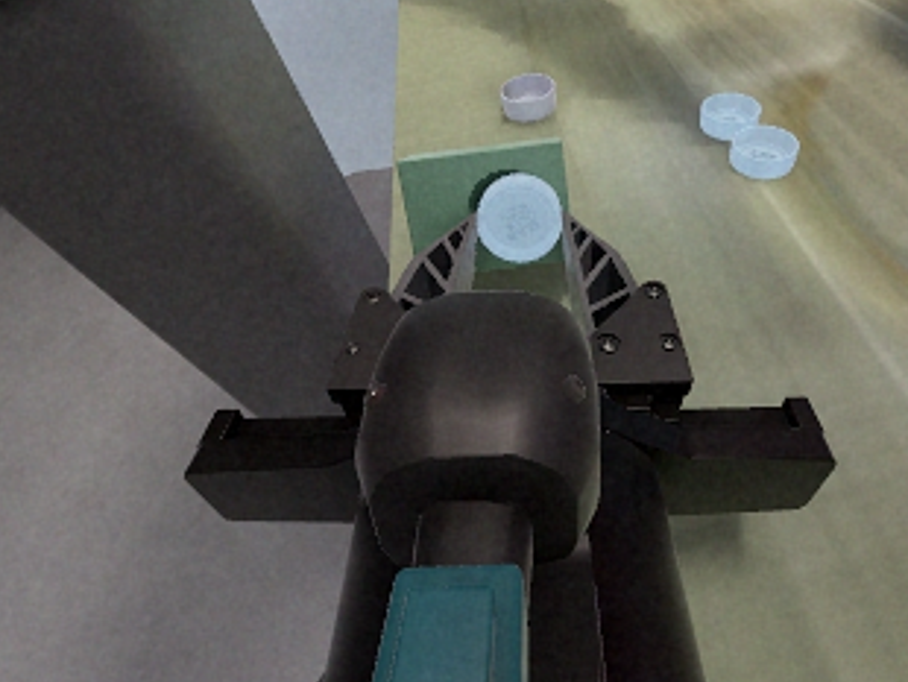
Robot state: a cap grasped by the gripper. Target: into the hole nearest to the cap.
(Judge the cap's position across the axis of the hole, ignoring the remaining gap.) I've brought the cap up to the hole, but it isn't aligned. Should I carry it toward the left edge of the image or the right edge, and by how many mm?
The left edge, 4.9 mm
